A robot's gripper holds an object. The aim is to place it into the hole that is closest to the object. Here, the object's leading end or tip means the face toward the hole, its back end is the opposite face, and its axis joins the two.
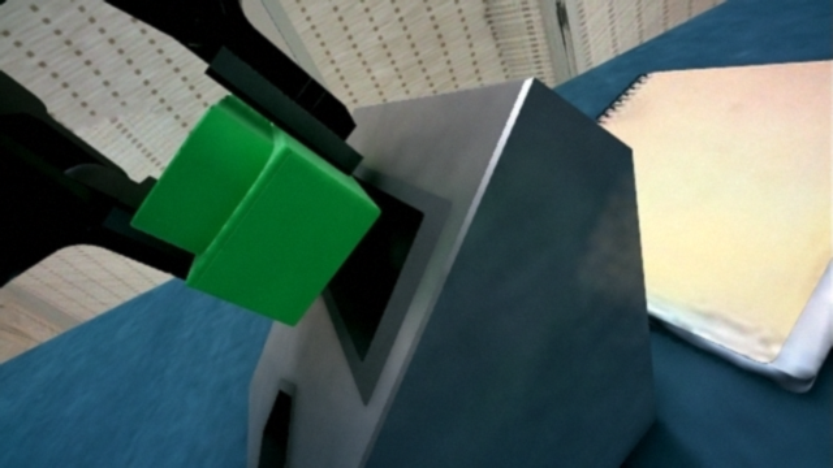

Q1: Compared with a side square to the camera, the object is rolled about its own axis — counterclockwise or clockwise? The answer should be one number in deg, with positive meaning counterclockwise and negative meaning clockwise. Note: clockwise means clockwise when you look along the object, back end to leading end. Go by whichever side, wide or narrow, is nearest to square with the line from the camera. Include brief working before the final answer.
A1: Across its leading end, its midline runs from (285, 261) to (350, 174)
Square to the camera, that would run from (286, 266) to (346, 172)
So it's rolled about 14° clockwise
=> -14

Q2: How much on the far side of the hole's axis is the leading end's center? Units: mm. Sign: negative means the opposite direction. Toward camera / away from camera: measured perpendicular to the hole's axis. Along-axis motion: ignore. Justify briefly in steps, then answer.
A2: Leading end at (317, 218), hole at (353, 242)
Gap along the axis ≈ 9.2 mm
Pushed straight in, it lands at (346, 227)
Its miss has a component of 10.4 px away from the camera
Scale that way ≈ 1.08 px/mm
Offset = 10.4 / 1.08 = 9.6 mm
=> +9.6

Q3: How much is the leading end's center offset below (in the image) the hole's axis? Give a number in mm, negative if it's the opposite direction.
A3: -3.4

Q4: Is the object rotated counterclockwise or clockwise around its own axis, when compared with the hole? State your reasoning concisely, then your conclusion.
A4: Across its leading end, its midline runs from (285, 261) to (350, 174)
Matched to the hole, that would run from (285, 264) to (348, 172)
So it's rolled about 7° clockwise
=> clockwise

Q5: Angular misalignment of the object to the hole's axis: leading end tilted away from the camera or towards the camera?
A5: away

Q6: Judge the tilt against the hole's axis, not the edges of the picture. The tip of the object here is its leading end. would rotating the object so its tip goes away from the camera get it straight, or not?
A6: no
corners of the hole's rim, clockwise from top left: (347, 172), (425, 213), (362, 364), (315, 257)
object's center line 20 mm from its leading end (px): (251, 179)
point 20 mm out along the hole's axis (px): (279, 220)
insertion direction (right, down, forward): [0.83, 0.29, 0.47]
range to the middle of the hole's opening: 9.9 cm
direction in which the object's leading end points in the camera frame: [0.70, 0.48, 0.53]
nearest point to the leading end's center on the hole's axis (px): (321, 232)
